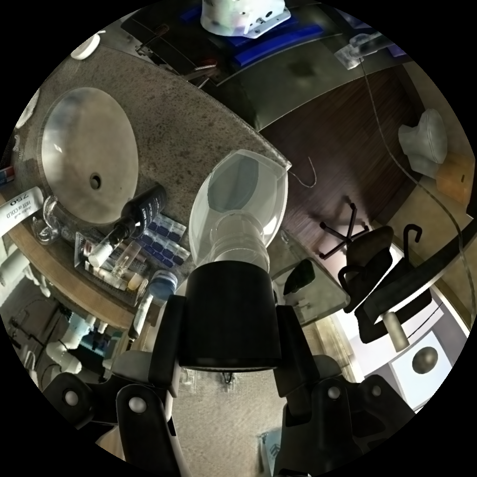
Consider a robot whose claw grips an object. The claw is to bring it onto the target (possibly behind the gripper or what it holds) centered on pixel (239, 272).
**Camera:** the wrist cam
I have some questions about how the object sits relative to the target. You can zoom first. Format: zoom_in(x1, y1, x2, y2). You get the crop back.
zoom_in(160, 160, 350, 350)
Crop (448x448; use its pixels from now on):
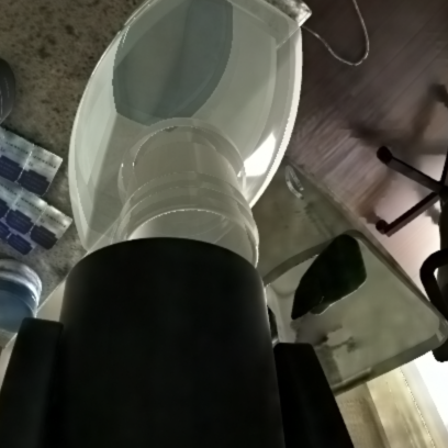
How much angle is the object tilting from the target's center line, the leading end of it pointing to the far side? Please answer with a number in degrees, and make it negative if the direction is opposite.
-12
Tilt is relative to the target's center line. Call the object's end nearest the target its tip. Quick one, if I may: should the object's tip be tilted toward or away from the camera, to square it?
Away
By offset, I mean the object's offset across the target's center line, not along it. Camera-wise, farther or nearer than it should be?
Nearer
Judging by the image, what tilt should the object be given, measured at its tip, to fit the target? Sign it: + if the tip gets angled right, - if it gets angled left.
-2°
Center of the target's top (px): (188, 264)
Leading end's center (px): (164, 297)
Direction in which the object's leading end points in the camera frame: [-0.02, -0.68, 0.73]
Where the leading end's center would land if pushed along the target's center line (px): (163, 256)
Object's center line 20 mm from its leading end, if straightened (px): (166, 377)
